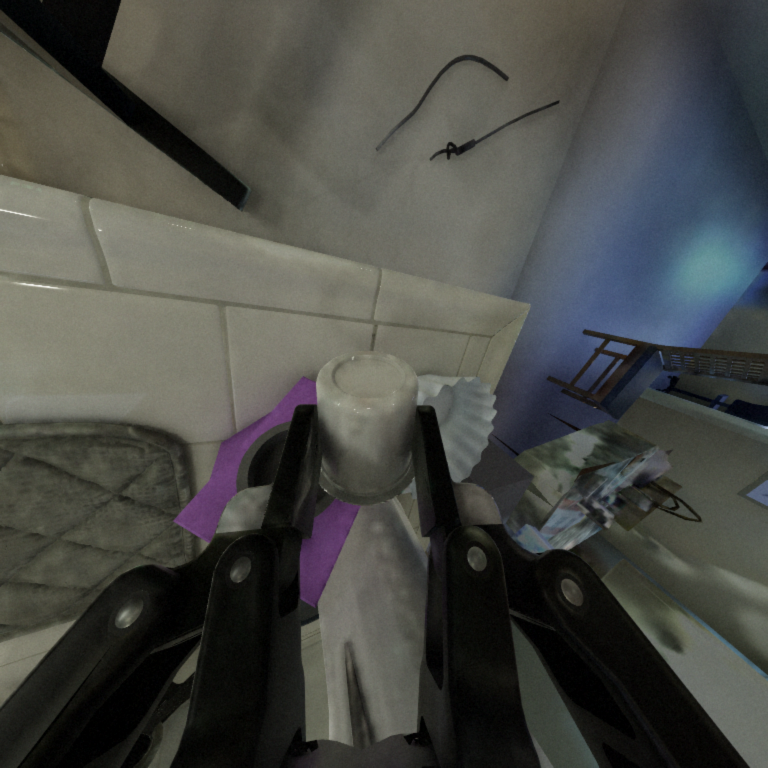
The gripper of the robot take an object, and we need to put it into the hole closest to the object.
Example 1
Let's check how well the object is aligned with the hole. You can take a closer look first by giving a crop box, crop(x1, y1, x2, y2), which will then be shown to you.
crop(210, 290, 520, 600)
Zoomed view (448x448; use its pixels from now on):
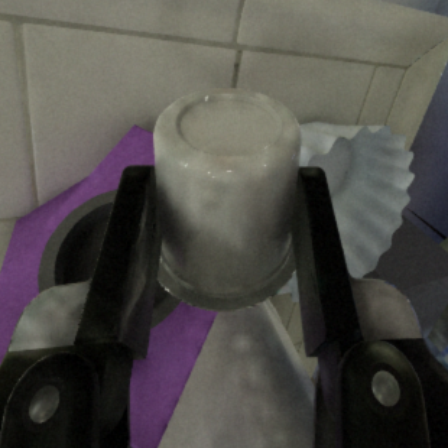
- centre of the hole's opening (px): [122, 255]
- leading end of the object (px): [226, 233]
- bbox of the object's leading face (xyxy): [146, 178, 301, 312]
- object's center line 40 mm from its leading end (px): [229, 137]
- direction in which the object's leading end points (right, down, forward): [-0.07, 0.78, 0.62]
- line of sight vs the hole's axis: 20°
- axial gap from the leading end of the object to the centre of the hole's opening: 38.9 mm
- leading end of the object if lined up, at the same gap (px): [101, 218]
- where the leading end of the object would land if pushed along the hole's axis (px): [217, 265]
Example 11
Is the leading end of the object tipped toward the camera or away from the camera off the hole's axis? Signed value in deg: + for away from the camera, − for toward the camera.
-16
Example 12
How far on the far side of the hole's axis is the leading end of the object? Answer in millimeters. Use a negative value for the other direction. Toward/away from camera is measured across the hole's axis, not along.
-14.5
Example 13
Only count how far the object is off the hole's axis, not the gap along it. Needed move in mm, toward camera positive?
-14.5 mm
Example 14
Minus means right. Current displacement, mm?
-36.7 mm
